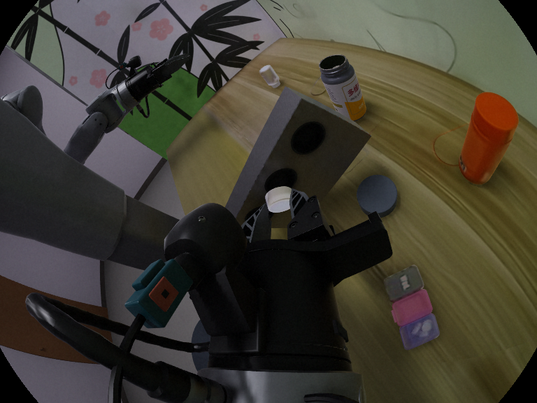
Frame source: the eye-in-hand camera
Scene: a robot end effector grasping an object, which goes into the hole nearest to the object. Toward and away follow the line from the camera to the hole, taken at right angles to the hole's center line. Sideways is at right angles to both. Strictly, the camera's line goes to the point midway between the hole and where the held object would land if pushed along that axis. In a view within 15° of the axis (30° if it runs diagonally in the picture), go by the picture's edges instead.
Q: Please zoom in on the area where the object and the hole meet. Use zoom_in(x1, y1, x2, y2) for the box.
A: zoom_in(220, 140, 320, 240)
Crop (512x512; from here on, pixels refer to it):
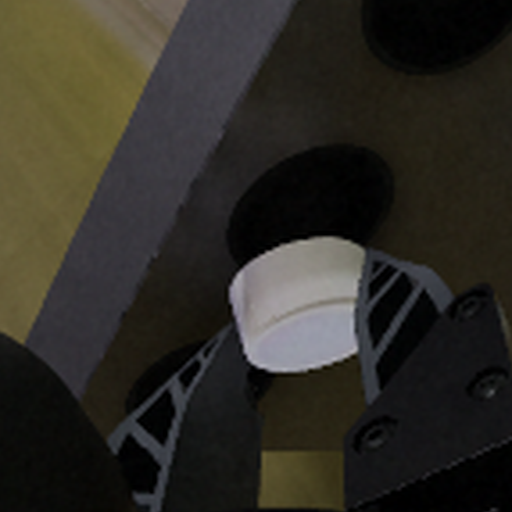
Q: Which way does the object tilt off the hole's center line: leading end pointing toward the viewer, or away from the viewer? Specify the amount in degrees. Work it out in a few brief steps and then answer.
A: If it were straight, the object would be seen about 52° from end-on
It's seen about 61° from end-on
Its rear end leans 61 - 52 = 9° away from the viewer, so its leading end points toward the viewer
Answer: 9° toward
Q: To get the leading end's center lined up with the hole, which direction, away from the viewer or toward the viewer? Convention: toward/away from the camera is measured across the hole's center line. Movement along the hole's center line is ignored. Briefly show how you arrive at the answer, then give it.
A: Leading end at (298, 275), hole at (312, 215)
Gap along the axis ≈ 5.1 mm
Pushed straight in, it lands at (288, 257)
Its miss has a component of 25.2 px away from the viewer
Scale that way ≈ 3.29 px/mm
Offset = 25.2 / 3.29 = 7.7 mm
Answer: toward
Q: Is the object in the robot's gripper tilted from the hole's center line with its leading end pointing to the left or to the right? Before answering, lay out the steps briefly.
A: Leading end at (298, 275)
10 mm back along its center line: (311, 320)
If it were straight, that would be at (318, 313)
The difference has a component of 8.9 px to the left
At about 5.32 px/mm, that's 8.9 / 5.32 = 1.7 mm
Its rear end leans asin(1.7 / 10) = 10° that way, so its leading end points to the right
Answer: right
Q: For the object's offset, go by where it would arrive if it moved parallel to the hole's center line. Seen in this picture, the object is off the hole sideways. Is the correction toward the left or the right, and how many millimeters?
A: Toward the right, 8.0 mm
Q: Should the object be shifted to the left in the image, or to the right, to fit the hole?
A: It should be shifted to the right.
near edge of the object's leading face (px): (277, 244)
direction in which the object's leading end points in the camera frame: [-0.24, -0.86, 0.46]
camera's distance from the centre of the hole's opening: 20.5 cm
